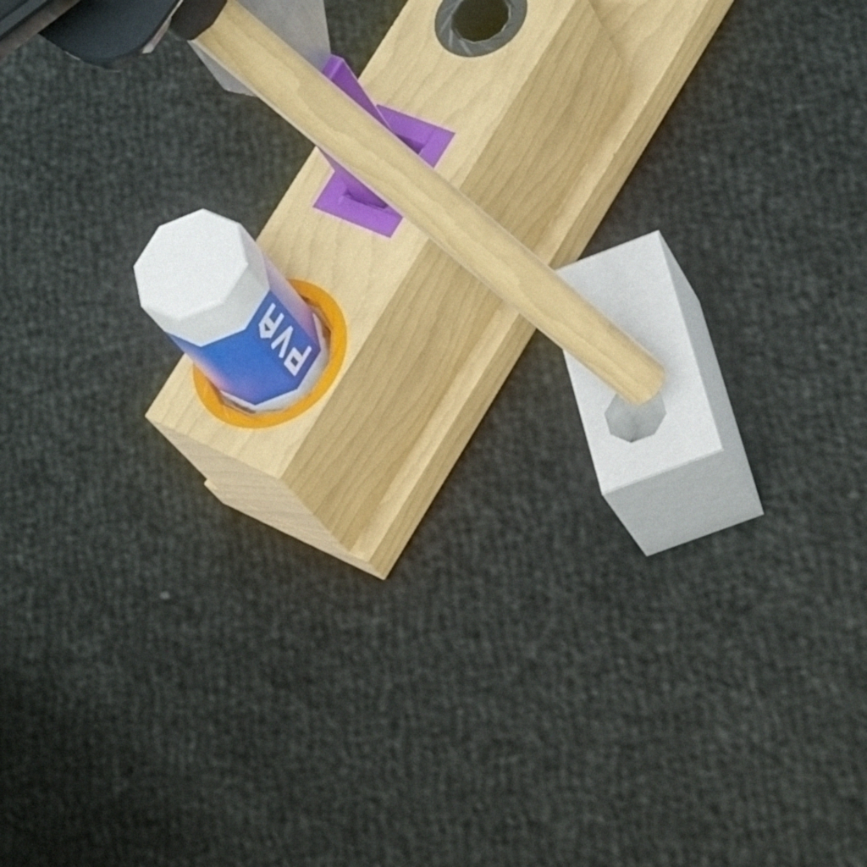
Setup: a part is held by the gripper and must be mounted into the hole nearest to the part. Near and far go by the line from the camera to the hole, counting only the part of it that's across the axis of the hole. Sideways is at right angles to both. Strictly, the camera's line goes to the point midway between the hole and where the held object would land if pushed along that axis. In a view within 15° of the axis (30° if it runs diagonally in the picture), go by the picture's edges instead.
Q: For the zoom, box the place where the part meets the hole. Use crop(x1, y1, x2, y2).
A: crop(520, 180, 800, 460)
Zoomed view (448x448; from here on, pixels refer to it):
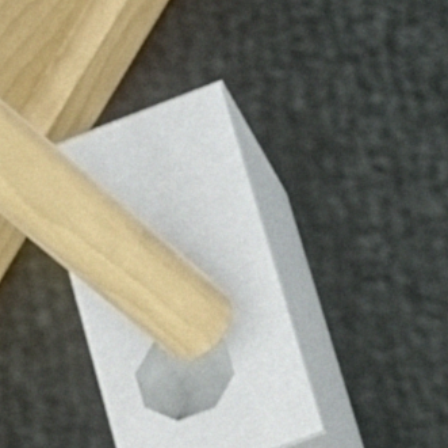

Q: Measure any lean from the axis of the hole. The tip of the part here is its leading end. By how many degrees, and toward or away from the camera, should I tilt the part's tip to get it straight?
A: 23 degrees, away from the camera.

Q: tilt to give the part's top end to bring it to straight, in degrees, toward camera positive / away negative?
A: +23°

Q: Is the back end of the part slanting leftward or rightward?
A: It slants leftward.

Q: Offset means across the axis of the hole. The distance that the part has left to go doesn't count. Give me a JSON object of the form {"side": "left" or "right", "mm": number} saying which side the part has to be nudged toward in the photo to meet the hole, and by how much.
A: {"side": "left", "mm": 5.3}

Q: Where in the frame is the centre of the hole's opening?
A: x=184, y=373

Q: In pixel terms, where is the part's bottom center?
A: x=204, y=328

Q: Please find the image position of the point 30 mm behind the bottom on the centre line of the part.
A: x=53, y=201

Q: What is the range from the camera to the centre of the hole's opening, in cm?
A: 59.4 cm

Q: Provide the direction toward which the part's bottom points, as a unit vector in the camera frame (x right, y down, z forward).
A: [0.67, 0.52, 0.53]

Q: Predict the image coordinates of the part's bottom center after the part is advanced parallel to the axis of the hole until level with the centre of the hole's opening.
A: x=221, y=355

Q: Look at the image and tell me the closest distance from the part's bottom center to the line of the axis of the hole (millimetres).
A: 5.4 mm
